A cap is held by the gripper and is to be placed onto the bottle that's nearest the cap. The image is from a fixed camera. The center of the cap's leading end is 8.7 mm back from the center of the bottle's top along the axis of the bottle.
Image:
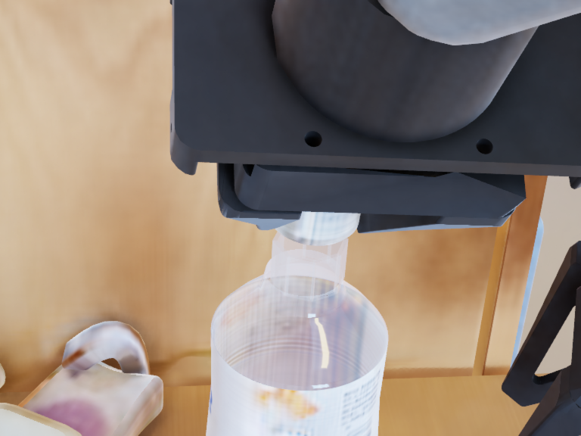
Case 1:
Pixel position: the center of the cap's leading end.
[311, 218]

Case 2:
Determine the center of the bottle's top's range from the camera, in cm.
38.3 cm

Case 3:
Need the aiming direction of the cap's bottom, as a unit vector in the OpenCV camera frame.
[-0.12, 0.77, 0.62]

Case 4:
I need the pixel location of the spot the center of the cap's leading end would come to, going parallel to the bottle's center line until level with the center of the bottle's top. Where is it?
[309, 241]

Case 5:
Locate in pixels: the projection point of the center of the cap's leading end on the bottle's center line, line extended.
[312, 217]

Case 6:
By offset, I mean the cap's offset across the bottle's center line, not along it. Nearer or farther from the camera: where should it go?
farther

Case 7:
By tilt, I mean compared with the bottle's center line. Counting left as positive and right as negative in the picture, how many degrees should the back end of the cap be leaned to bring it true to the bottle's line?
4°

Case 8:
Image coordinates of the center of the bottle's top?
[310, 239]

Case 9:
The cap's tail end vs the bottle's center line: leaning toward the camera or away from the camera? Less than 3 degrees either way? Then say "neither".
toward

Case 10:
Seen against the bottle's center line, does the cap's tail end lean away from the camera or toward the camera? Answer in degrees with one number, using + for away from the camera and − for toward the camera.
-4

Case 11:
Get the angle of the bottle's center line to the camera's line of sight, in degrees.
54

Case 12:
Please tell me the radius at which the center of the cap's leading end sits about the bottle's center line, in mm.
1.0
